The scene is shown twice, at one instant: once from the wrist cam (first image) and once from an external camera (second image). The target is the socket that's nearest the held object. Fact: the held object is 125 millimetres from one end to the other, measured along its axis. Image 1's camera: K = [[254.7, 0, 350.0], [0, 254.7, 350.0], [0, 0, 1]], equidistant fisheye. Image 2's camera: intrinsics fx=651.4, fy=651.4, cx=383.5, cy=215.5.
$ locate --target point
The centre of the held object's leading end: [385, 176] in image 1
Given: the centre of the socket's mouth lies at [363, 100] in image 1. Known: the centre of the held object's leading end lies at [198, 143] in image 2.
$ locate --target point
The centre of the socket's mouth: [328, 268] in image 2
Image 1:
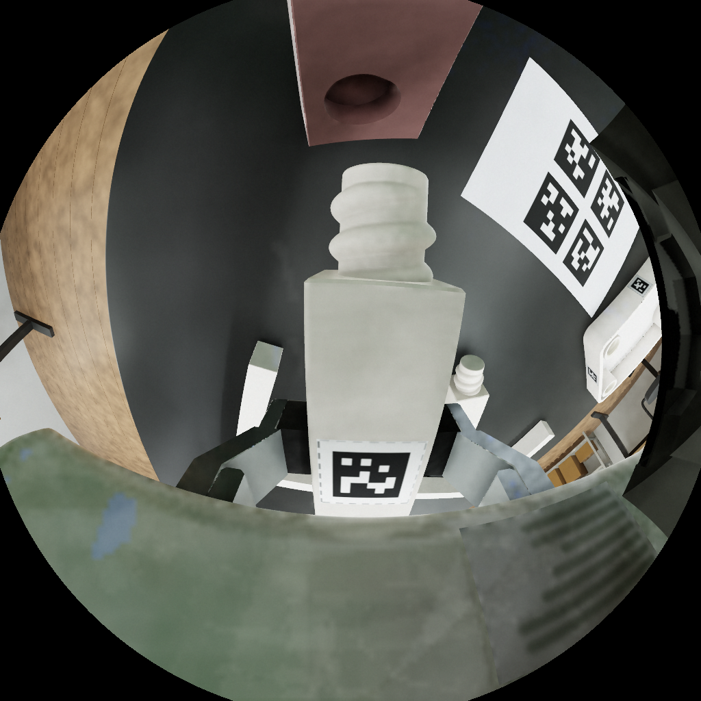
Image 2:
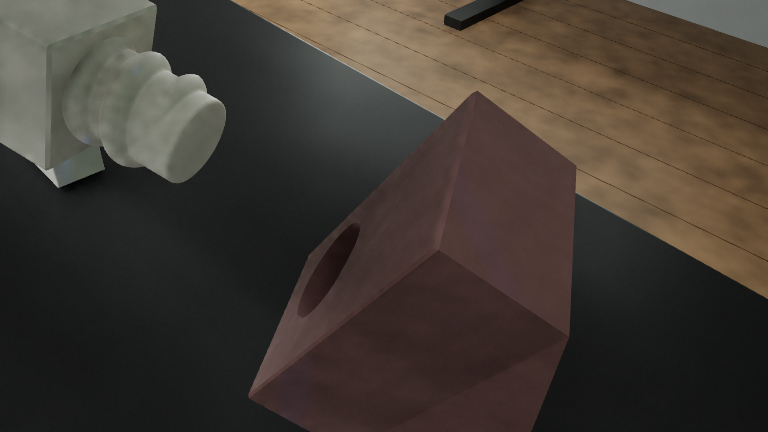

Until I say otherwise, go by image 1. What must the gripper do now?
Swing the held object's back end 17 degrees right and 12 degrees closer to the camera, pivoting on its leading end. Move the held object 1.4 mm right and 8.6 mm farther from the camera. Then slide it straight in.

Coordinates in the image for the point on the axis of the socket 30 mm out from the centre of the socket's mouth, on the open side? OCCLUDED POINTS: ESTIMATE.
[386, 162]

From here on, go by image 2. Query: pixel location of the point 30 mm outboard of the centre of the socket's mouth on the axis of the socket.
[217, 199]

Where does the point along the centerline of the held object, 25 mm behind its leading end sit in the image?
[104, 87]

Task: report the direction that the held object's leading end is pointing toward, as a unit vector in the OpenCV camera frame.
[0.86, 0.50, -0.10]

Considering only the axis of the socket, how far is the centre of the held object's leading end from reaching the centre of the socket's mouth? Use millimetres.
39.9 mm

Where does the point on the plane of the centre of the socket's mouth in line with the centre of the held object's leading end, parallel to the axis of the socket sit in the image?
[350, 240]

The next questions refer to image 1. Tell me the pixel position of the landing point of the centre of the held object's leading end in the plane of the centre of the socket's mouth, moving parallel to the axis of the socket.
[352, 84]

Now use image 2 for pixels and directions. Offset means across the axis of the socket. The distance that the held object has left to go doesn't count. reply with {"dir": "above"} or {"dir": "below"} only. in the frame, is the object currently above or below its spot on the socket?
{"dir": "above"}

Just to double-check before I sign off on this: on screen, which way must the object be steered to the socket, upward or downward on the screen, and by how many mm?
Downward, 8.2 mm
